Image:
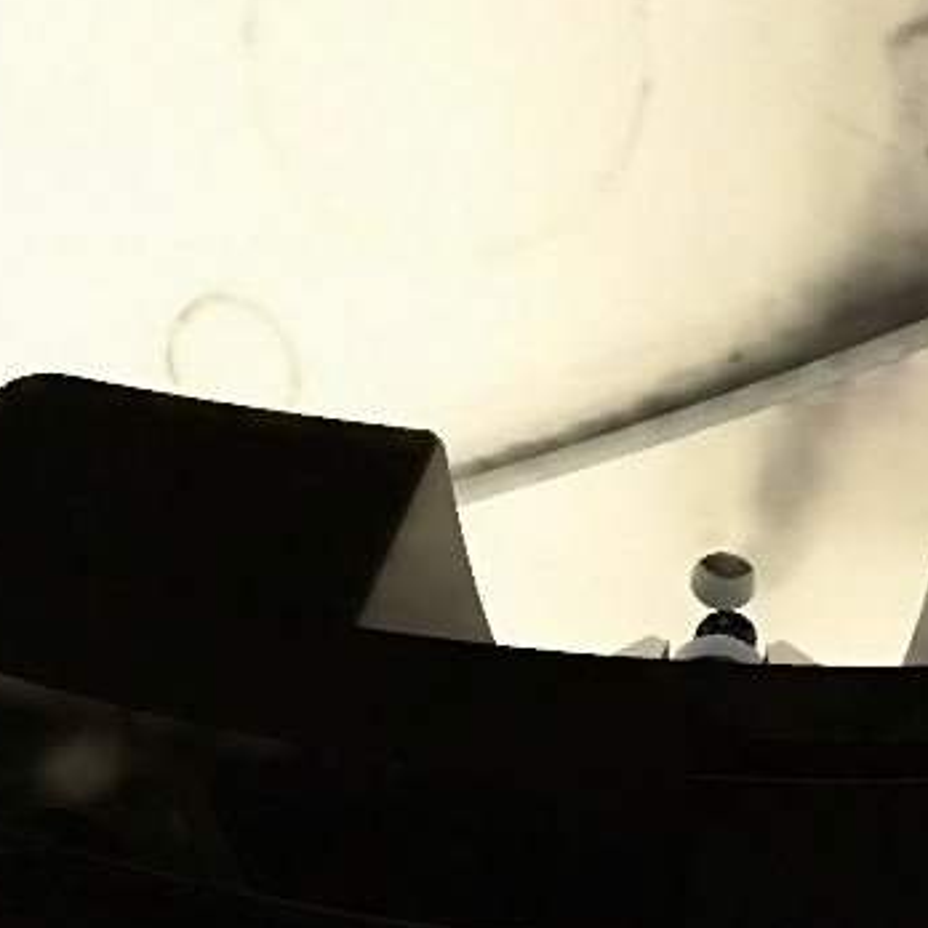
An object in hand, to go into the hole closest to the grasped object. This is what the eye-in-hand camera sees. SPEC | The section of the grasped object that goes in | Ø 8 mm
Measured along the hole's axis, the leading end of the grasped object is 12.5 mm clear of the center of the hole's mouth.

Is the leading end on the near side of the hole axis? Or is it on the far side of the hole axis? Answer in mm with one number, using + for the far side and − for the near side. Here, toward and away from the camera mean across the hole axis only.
2
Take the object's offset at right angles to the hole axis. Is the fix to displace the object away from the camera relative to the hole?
No
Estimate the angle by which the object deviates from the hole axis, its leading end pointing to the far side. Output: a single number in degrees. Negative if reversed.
9
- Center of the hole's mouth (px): (723, 582)
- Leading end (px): (726, 637)
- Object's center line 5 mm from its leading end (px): (723, 649)
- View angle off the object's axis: 19 deg
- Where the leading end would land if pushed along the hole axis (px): (732, 597)
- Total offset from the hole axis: 3 mm
